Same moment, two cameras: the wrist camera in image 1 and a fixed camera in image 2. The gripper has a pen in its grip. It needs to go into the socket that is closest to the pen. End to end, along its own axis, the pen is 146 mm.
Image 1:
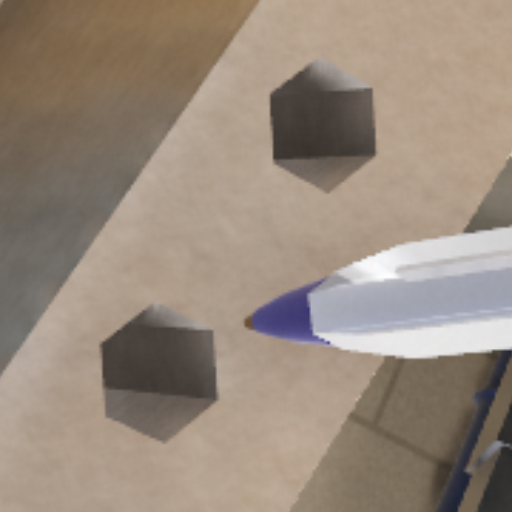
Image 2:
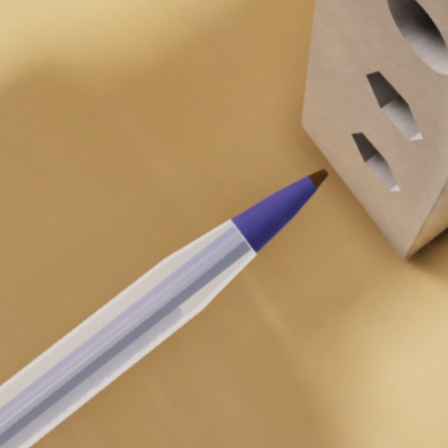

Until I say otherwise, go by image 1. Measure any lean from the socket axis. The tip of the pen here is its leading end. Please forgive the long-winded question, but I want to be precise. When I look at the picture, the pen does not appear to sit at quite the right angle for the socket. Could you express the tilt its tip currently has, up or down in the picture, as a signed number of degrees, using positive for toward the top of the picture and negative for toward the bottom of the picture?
-6°
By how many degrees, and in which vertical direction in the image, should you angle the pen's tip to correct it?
6° up
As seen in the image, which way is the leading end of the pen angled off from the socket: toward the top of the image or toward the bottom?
bottom
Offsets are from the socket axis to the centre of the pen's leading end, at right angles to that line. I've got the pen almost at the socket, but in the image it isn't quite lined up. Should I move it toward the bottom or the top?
bottom
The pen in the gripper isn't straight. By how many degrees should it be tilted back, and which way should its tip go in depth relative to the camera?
2°, tip away from the camera
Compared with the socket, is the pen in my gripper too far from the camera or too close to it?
It's too far from the camera.
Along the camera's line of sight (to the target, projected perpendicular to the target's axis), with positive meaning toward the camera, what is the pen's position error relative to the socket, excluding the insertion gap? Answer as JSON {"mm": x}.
{"mm": -2}
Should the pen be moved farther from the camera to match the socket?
No
